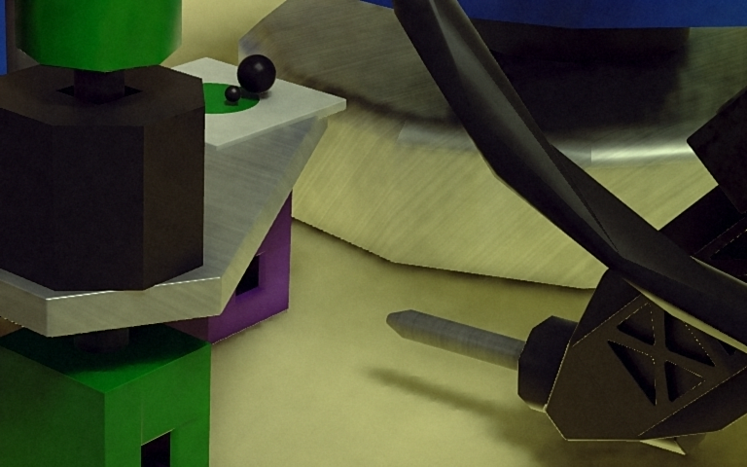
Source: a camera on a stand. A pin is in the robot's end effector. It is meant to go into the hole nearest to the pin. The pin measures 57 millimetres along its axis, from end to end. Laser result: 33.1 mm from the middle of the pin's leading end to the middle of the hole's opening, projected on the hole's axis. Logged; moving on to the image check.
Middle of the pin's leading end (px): (388, 318)
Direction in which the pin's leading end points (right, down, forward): [-0.81, -0.21, 0.54]
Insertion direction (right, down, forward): [-0.78, -0.27, 0.56]
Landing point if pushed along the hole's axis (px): (240, 262)
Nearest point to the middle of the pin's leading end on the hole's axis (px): (396, 333)
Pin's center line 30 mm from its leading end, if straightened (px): (537, 375)

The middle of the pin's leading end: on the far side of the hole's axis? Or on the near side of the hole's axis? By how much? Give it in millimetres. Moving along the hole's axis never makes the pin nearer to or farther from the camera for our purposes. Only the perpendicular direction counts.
Near side, 4 mm

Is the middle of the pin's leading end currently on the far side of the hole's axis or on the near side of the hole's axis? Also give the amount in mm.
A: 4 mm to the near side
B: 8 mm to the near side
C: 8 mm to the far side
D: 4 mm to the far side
A

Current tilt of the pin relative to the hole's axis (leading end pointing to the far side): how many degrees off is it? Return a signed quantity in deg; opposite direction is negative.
-1

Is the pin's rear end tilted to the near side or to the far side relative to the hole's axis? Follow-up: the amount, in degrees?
Far side, 1 degree

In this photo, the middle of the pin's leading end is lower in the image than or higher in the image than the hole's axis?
Higher

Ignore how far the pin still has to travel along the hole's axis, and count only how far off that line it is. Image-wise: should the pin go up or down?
Down

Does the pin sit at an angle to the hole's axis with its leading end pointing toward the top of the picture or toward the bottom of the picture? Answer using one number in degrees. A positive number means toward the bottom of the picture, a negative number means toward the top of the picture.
+4

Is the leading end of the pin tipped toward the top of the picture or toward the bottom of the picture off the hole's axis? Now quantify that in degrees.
Down, 4 degrees
